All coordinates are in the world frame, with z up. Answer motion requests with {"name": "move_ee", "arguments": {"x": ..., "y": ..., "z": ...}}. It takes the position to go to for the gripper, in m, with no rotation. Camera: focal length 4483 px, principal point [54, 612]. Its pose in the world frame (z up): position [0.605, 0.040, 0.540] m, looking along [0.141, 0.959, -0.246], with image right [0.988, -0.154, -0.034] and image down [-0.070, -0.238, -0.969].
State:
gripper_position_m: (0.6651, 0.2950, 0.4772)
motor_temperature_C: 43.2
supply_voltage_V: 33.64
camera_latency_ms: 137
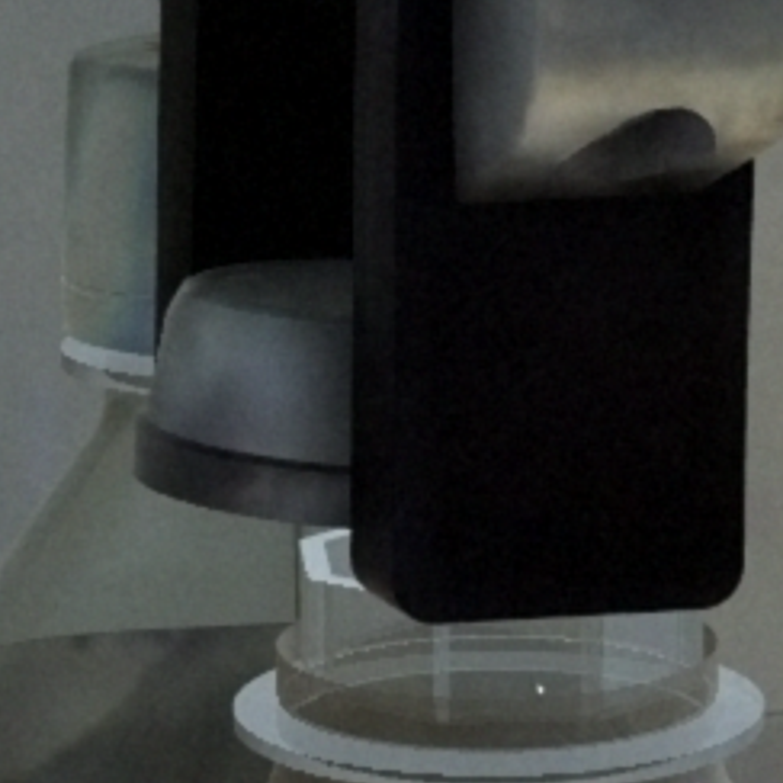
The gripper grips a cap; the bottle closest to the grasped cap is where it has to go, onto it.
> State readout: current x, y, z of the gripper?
(0.6651, 0.2950, 0.4772)
